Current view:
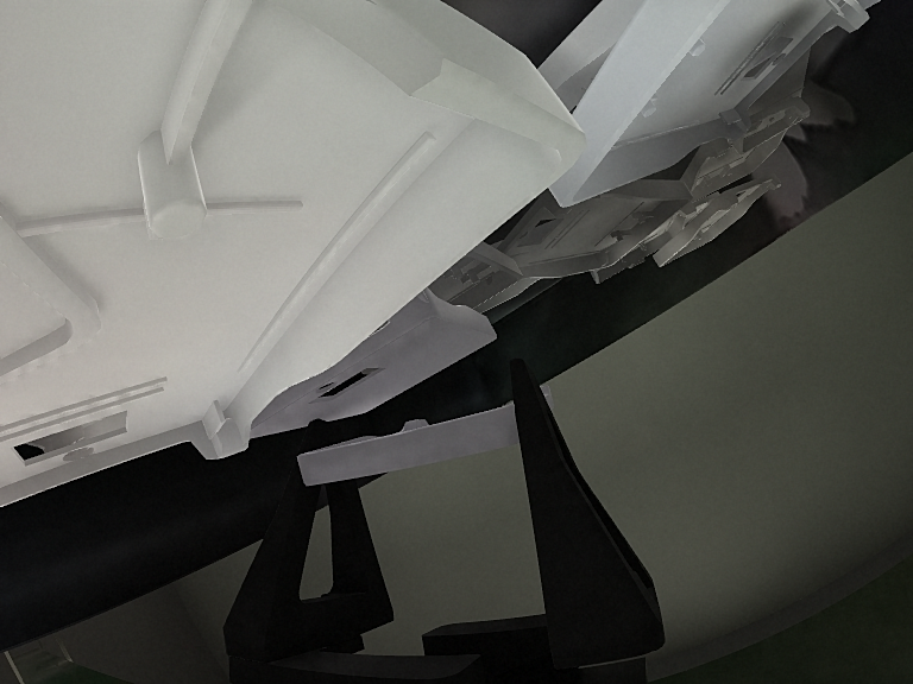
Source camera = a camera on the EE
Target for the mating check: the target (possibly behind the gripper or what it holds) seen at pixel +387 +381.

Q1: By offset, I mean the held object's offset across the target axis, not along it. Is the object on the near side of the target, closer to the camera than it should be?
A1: No
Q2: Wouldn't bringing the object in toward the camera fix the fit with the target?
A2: Yes
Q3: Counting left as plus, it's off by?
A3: -11.5 mm
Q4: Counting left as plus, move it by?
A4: 11.5 mm
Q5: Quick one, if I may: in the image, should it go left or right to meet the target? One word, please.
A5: left
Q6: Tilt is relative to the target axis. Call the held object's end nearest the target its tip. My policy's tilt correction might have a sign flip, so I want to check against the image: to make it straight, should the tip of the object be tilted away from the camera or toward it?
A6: The tip should be tilted away from the camera.
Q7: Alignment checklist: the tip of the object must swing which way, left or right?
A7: left
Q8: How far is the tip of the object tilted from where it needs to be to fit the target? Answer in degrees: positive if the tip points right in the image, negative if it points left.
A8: +13°
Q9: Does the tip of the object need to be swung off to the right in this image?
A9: No.
